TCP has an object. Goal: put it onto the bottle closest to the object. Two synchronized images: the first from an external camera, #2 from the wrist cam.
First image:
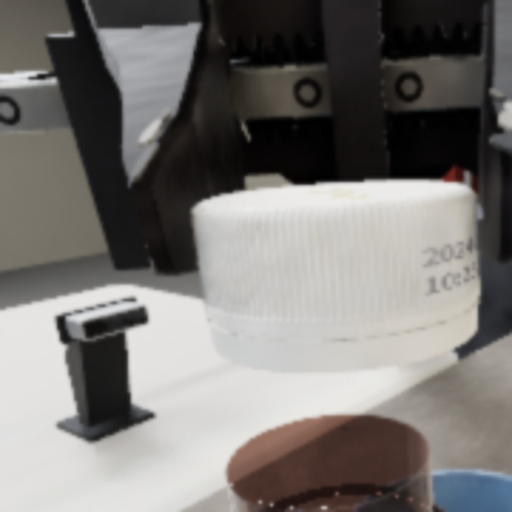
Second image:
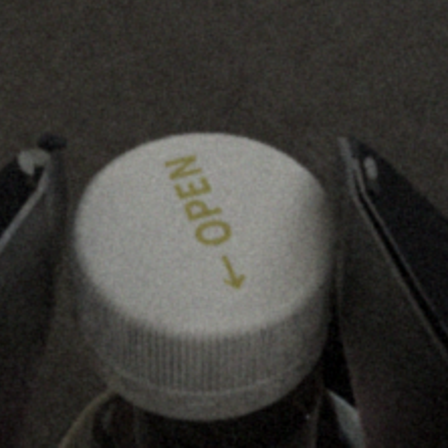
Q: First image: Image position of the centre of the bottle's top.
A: (328, 453)
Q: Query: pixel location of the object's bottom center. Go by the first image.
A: (346, 329)
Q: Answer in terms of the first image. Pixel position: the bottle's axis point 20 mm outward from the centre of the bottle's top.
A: (310, 289)
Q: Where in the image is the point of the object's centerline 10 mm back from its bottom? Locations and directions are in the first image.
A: (339, 241)
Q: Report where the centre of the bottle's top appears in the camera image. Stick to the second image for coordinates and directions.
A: (228, 366)
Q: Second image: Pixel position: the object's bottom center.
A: (203, 307)
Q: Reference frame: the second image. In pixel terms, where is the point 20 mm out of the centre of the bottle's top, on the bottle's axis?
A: (232, 263)
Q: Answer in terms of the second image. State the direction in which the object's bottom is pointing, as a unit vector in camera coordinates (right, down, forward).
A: [-0.02, 0.80, 0.60]
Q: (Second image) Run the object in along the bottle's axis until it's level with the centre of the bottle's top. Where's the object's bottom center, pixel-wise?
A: (202, 381)
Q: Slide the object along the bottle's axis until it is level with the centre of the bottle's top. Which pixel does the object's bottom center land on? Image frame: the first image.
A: (356, 444)
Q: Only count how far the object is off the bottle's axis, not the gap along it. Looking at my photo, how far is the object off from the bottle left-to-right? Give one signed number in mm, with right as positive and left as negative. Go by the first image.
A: +3.5 mm
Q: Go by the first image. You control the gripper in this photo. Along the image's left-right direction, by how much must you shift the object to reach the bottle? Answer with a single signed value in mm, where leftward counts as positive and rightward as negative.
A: +3.5 mm
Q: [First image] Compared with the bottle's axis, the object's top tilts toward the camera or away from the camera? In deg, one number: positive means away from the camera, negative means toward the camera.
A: 0
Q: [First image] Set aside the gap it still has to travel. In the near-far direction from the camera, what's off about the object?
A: It's too far from the camera.
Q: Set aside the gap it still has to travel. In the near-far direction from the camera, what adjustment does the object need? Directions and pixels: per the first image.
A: Move it nearer the camera.
